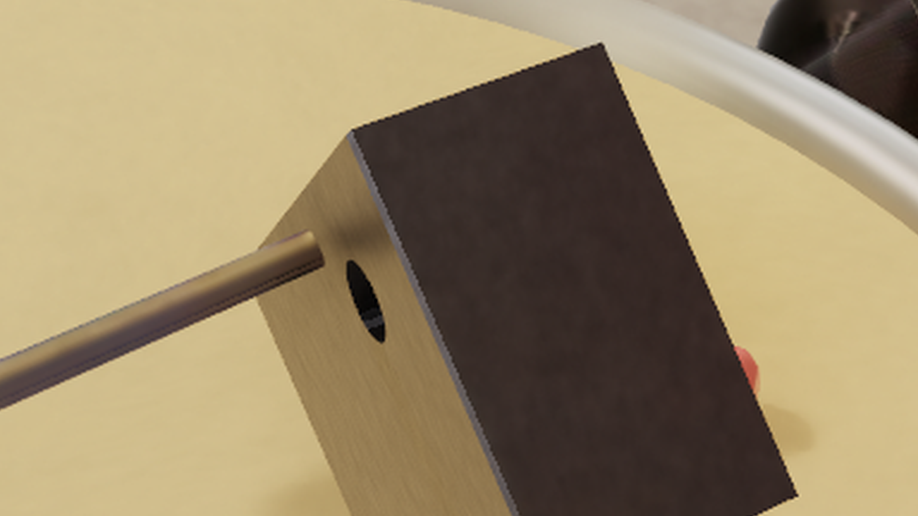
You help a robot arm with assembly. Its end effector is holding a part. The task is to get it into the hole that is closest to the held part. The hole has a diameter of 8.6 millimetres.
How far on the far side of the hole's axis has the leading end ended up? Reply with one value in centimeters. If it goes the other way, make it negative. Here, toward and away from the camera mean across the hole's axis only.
0.43
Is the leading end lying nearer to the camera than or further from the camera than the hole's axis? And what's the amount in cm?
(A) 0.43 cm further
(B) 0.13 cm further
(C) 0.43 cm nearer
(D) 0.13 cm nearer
A
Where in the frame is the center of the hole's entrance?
(365, 301)
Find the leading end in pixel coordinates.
(315, 248)
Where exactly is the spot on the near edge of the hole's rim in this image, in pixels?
(377, 298)
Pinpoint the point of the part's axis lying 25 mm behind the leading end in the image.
(72, 353)
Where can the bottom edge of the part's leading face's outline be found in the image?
(323, 266)
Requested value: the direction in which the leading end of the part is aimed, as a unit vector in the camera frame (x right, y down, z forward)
[0.83, -0.42, 0.37]
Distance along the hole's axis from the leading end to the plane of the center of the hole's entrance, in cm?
0.15 cm
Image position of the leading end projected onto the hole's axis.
(351, 307)
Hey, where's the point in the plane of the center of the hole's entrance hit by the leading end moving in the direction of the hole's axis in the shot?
(329, 242)
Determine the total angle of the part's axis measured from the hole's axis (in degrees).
3°
